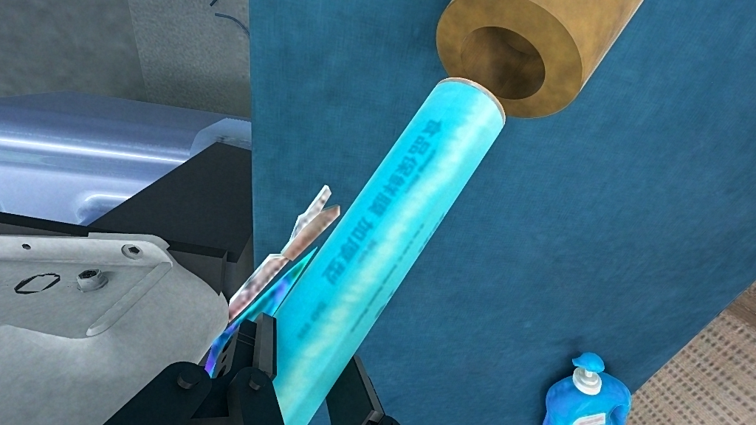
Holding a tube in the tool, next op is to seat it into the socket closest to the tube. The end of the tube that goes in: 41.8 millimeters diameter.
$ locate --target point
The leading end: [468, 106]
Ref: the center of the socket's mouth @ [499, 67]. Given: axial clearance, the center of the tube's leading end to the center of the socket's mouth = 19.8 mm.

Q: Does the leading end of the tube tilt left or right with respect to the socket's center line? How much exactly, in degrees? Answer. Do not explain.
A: left, 1.0°
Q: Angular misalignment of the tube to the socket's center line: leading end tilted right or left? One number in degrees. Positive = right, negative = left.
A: -1.0
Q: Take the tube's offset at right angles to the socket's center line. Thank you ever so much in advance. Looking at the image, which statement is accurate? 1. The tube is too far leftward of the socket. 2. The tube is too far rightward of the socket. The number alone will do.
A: 1
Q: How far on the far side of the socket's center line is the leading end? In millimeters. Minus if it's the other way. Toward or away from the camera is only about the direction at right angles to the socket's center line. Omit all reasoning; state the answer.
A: 10.3
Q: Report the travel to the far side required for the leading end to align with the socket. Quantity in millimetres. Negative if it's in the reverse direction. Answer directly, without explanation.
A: -10.3
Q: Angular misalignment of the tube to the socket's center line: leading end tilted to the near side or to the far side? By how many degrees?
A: far side, 4.3°
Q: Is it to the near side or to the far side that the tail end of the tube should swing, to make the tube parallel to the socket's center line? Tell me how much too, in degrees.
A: far side, 4.3°
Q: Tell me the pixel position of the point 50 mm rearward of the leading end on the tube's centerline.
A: [417, 182]
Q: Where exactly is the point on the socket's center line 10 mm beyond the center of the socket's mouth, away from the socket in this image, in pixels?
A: [487, 83]
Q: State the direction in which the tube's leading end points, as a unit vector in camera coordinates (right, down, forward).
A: [0.57, -0.82, 0.11]
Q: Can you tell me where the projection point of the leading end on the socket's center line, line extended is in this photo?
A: [476, 98]
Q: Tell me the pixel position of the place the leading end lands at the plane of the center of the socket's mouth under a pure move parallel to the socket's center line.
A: [489, 77]
